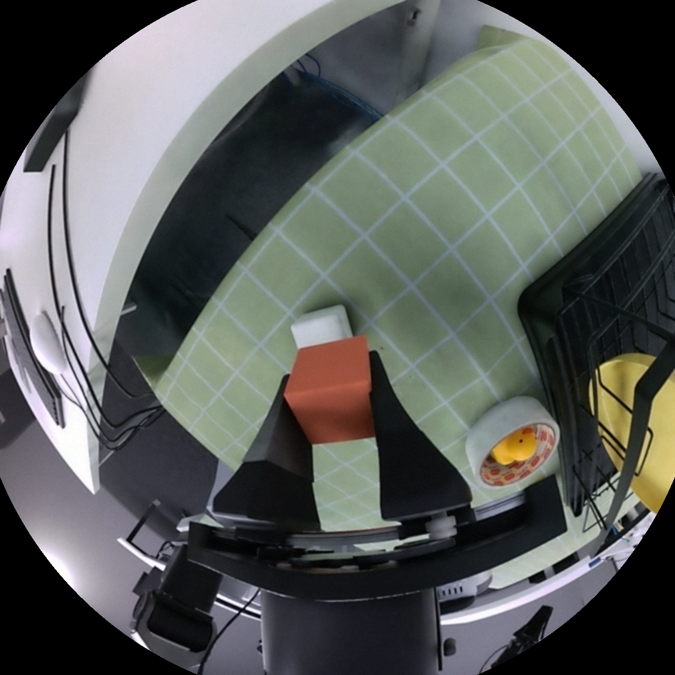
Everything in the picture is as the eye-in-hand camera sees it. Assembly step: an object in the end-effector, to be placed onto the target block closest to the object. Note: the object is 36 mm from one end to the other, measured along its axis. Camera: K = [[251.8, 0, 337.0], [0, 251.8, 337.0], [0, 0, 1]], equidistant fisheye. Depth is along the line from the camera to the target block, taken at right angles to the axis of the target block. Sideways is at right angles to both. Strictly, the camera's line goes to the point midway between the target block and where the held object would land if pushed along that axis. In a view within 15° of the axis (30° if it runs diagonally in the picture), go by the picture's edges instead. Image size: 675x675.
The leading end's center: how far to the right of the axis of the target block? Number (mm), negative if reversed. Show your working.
Leading end at (340, 368), target block at (320, 342)
Gap along the axis ≈ 28.4 mm
Pushed straight on, it lands at (346, 347)
Its miss has a component of 25.6 px to the right
Scale that way ≈ 1.57 px/mm
Offset = 25.6 / 1.57 = 16.3 mm
=> 16.3

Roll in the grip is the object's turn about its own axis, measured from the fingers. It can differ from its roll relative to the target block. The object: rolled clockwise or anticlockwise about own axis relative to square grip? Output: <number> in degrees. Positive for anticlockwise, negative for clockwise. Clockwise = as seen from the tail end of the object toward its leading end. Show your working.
Across its leading end, its midline runs from (309, 373) to (373, 362)
Square in the fingers, that would run from (310, 376) to (372, 359)
So it's rolled about 6° clockwise
=> -6

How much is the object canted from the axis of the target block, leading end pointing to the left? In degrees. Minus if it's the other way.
8

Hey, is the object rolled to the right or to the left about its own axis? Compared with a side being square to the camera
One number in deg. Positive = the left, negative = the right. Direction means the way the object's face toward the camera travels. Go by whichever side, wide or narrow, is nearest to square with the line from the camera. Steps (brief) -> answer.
Across its leading end, its midline runs from (309, 373) to (373, 362)
Square to the camera, that would run from (307, 365) to (373, 370)
So it's rolled about 18° to the left
=> 18

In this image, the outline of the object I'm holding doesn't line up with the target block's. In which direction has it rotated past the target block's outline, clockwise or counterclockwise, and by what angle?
Clockwise, 2°.

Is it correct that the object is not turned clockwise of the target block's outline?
No

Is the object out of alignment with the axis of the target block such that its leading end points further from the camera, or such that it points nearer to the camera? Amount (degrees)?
Nearer, 7 deg

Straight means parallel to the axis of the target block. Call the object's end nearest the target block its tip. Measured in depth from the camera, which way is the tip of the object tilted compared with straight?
Toward the camera
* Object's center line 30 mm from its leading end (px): (337, 408)
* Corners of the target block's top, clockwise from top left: (289, 326), (337, 314), (351, 359), (304, 368)
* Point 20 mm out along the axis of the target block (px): (313, 355)
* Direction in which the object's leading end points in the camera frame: [0.05, -0.50, 0.86]
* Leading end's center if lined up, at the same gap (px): (310, 362)
